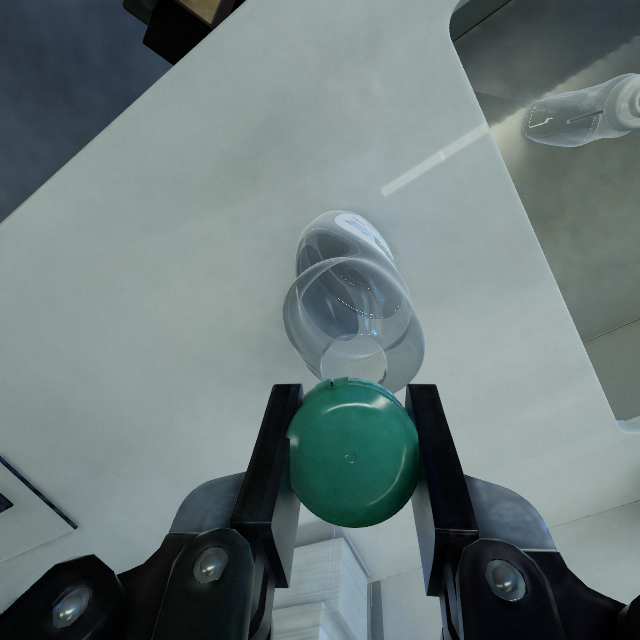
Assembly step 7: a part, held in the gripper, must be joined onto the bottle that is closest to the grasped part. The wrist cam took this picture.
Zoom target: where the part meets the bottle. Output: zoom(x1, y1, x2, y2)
zoom(190, 230, 550, 590)
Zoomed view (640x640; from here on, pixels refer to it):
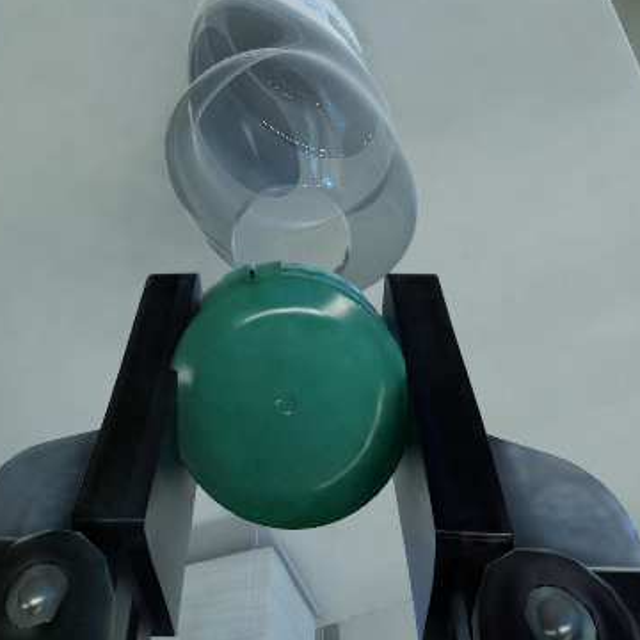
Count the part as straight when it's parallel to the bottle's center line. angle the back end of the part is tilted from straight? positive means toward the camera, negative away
+28°
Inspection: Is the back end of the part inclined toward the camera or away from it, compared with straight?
The back end is inclined 28° toward the camera.
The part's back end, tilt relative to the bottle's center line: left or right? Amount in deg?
1° left
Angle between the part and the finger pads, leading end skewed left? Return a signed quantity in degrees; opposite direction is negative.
0
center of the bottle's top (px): (290, 236)
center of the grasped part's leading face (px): (290, 364)
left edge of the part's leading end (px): (190, 360)
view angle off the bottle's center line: 29°
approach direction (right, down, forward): [0.09, -0.37, 0.92]
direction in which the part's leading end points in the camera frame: [0.11, 0.11, 0.99]
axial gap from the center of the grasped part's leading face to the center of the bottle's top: 38.8 mm
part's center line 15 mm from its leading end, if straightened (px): (289, 444)
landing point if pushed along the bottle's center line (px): (291, 236)
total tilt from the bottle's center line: 28°
